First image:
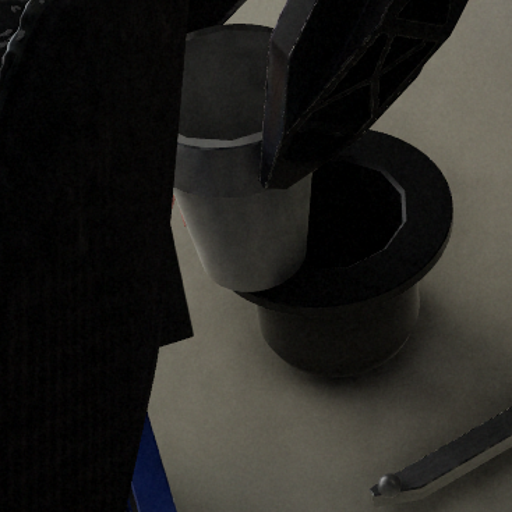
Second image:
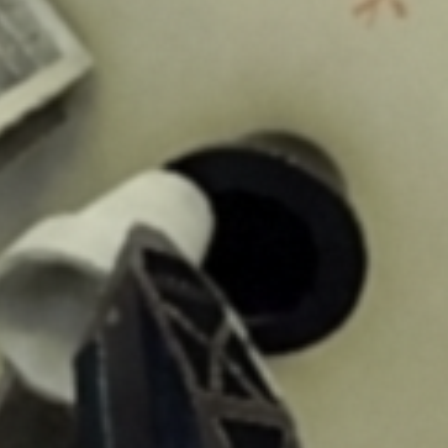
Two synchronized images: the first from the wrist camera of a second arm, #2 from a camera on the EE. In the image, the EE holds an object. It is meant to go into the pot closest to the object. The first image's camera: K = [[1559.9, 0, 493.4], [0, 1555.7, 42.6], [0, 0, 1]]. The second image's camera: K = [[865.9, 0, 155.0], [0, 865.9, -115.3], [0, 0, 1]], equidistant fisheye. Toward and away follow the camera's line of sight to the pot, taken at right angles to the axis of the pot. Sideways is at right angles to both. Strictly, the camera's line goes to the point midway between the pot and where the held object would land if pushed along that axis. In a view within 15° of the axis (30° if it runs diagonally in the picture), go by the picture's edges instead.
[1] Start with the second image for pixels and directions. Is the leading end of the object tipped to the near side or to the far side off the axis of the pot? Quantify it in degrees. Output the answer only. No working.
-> near side, 1.1°

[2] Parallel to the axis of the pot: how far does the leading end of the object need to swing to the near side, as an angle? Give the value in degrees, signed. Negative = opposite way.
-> -1.1

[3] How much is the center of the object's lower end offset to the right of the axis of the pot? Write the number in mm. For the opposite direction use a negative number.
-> -18

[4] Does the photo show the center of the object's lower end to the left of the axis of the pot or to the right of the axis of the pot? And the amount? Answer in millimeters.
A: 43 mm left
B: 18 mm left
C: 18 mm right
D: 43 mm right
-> B
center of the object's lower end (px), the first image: [254, 252]
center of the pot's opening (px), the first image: [327, 210]
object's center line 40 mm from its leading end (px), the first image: [230, 99]
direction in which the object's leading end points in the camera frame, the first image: [0.00, 0.76, 0.65]
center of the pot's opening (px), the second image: [242, 259]
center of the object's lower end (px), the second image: [165, 215]
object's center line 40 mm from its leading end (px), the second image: [78, 322]
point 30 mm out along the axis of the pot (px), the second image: [195, 342]
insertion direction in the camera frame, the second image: [0.35, -0.10, 0.93]
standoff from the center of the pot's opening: 1 mm
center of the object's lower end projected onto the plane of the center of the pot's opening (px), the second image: [167, 212]
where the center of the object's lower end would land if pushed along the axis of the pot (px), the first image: [255, 257]

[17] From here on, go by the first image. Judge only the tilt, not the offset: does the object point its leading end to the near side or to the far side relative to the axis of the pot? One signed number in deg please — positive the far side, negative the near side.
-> +1.0

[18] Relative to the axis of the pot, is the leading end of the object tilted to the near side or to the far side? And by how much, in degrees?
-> far side, 1.0°

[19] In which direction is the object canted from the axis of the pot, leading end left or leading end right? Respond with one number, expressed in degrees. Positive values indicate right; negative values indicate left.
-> -0.5

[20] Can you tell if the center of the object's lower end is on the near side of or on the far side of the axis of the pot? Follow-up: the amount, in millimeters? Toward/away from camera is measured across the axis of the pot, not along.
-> near side, 9 mm
